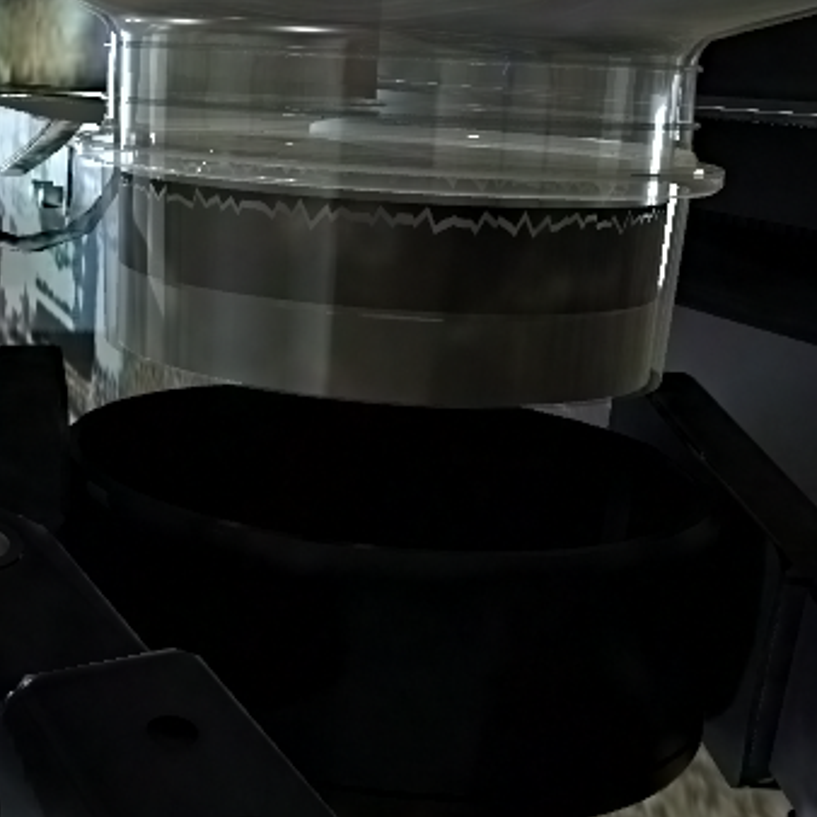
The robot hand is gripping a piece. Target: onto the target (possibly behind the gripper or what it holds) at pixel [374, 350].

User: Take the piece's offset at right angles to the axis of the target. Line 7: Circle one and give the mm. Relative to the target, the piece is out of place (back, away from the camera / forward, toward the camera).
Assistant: Forward, toward the camera, 7.8 mm
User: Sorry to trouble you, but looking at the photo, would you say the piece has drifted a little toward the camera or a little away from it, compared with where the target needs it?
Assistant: toward
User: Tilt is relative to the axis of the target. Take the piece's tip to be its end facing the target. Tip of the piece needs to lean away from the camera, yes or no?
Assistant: Yes
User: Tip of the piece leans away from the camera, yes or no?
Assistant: No
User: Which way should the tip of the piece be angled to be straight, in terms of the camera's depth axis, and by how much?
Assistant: Away from the camera, 2°
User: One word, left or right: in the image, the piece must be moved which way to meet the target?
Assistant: left
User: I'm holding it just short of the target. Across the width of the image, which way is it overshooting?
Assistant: To the right.
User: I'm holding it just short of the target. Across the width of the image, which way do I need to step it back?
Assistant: To the left.
